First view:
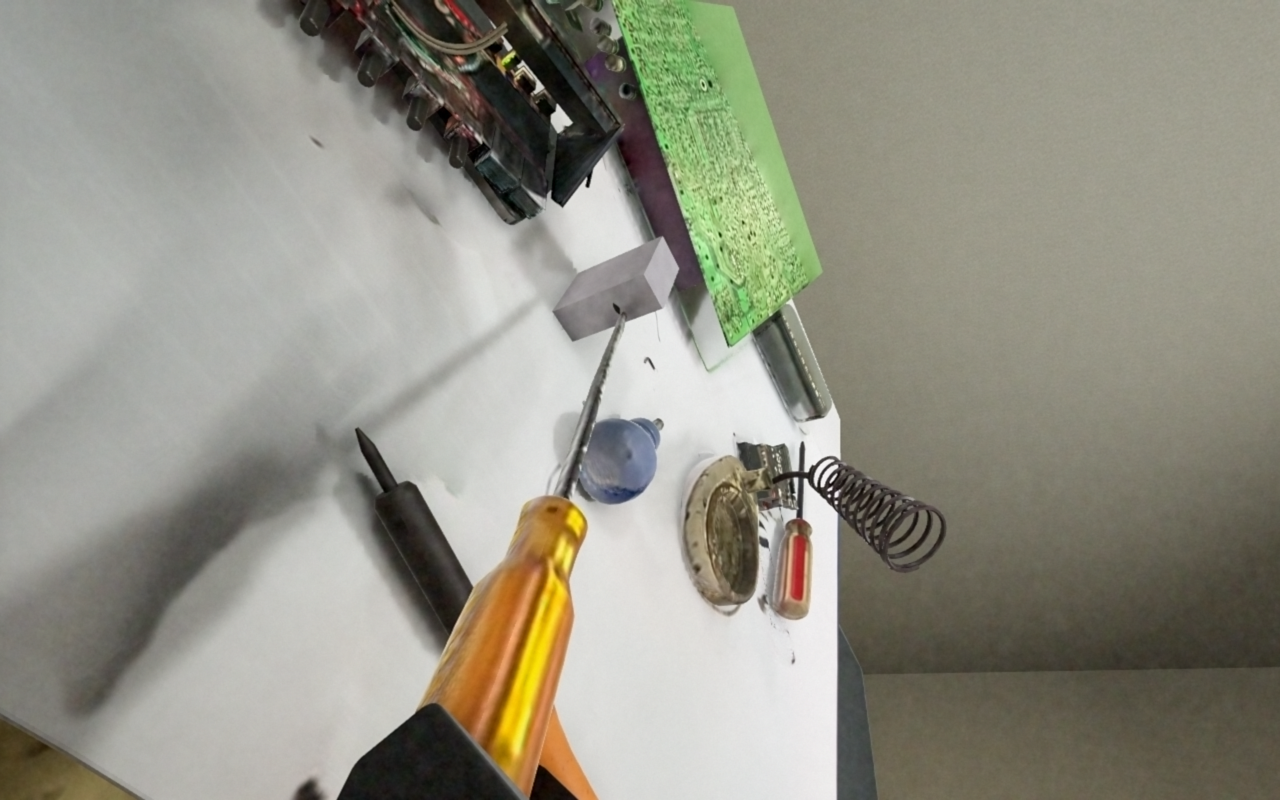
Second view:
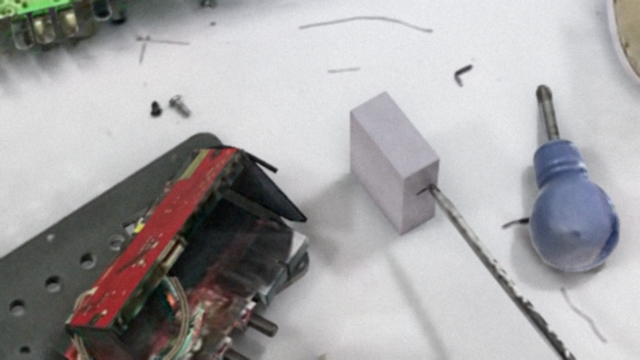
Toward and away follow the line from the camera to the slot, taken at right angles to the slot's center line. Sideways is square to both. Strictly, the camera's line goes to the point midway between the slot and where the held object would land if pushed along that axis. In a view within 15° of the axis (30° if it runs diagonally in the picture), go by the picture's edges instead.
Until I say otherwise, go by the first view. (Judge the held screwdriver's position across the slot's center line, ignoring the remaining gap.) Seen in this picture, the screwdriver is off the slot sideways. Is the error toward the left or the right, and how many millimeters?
Toward the right, 4 mm

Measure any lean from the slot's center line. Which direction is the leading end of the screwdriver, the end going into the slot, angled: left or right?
left

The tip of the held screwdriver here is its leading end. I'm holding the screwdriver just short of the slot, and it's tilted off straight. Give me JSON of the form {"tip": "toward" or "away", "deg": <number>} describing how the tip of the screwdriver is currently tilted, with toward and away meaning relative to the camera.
{"tip": "away", "deg": 9}
